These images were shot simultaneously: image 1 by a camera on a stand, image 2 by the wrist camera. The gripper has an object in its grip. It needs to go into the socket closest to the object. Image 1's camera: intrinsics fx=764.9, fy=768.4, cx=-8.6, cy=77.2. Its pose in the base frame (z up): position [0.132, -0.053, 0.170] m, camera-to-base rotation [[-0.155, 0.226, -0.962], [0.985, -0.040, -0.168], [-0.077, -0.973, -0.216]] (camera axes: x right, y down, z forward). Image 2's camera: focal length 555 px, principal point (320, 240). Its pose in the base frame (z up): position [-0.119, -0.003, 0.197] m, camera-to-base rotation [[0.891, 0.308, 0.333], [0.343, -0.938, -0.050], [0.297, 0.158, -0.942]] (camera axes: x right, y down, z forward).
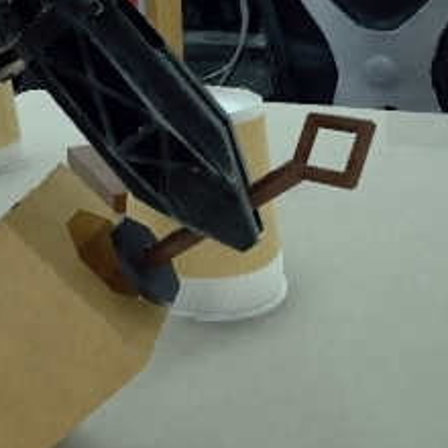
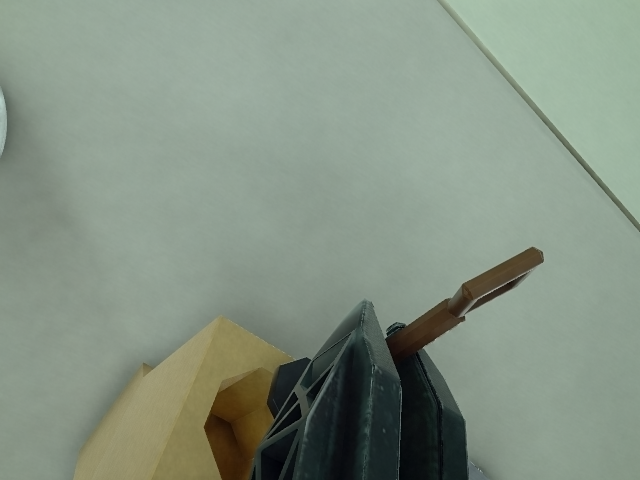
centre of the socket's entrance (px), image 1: (111, 253)
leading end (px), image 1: (141, 263)
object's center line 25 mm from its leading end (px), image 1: (217, 218)
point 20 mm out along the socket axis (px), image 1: (157, 207)
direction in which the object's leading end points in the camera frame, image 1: [-0.69, 0.57, 0.45]
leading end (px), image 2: (308, 408)
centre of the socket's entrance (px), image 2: (263, 430)
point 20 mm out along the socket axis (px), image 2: (309, 410)
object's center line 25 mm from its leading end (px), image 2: (376, 363)
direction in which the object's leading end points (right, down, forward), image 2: [-0.62, 0.57, 0.54]
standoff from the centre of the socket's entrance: 7.6 mm
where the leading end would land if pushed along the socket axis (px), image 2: (292, 416)
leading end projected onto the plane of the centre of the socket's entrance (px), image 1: (123, 280)
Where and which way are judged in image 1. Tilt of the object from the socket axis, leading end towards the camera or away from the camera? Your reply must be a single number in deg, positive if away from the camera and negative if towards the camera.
-0.5
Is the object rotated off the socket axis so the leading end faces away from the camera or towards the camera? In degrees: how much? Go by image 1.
0.5° towards
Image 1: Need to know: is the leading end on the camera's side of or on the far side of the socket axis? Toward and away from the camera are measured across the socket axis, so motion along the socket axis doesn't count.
camera's side
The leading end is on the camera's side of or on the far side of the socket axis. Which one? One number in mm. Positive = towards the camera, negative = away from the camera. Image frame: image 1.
+5.6
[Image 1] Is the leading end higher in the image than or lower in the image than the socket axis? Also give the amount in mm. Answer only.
7.6 mm lower
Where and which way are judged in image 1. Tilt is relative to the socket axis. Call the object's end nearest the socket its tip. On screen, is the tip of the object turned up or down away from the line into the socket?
up
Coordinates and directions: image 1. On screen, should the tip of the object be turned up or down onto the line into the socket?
down
